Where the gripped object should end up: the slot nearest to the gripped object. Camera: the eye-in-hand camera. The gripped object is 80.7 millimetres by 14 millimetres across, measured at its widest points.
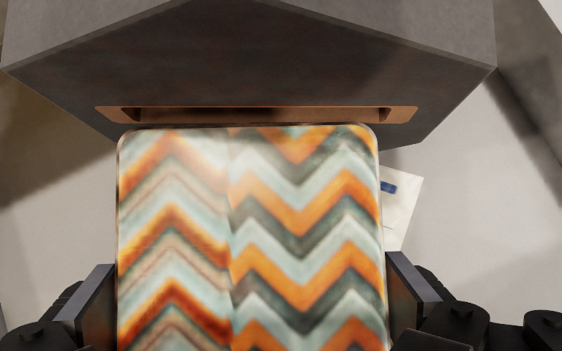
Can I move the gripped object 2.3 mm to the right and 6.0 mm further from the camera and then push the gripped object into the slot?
No. That move goes the wrong way. Swing the gripped object's back end 3.0° to the left and 2.4° nearer to the camera, pivoting on its leading end. Twist it 5.0° anticlockwise, as seen from its back end. Move the gripped object 2.3 mm to the right and 6.0 mm nearer to the camera. Then slide it straight in.
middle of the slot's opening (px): [256, 115]
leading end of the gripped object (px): [248, 127]
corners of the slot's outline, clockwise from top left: [118, 107], [392, 107], [383, 122], [135, 122]
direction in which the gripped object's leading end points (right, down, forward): [-0.04, -0.99, 0.14]
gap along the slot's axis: 2.4 mm
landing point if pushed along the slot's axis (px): [248, 120]
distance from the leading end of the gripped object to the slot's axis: 6.4 mm
